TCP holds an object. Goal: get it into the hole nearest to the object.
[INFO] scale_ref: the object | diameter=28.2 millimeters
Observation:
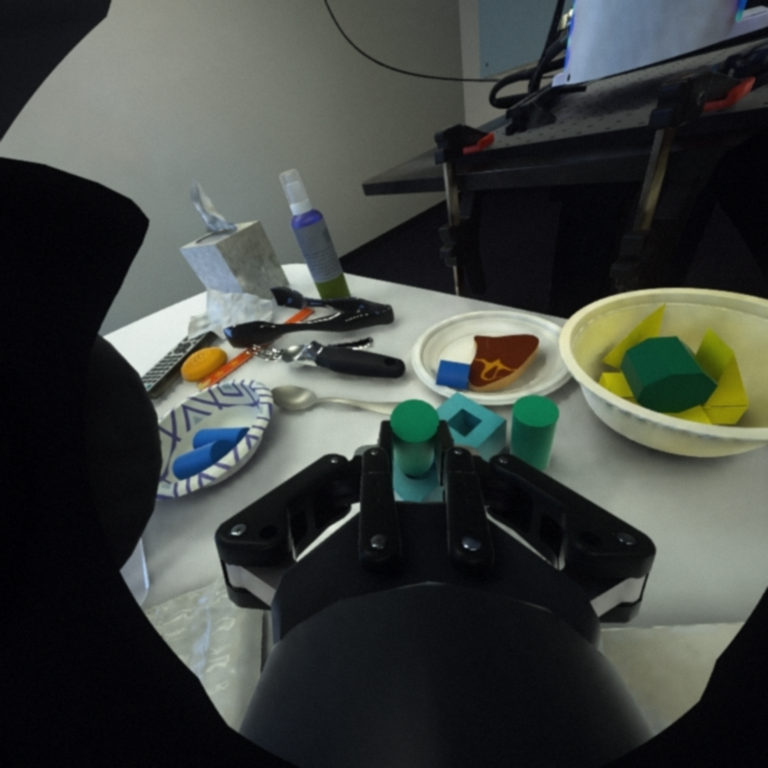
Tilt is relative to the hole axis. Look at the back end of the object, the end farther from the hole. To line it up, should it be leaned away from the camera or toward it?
Away
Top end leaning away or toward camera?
toward
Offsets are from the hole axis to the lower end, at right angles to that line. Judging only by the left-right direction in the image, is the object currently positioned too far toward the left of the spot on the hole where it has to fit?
Yes
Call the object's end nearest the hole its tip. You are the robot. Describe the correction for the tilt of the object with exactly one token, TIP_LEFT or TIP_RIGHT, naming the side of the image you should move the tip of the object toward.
TIP_RIGHT
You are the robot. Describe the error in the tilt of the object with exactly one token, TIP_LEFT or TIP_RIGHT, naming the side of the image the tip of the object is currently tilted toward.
TIP_LEFT
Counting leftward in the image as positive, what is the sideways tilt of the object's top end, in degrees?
-7.4°
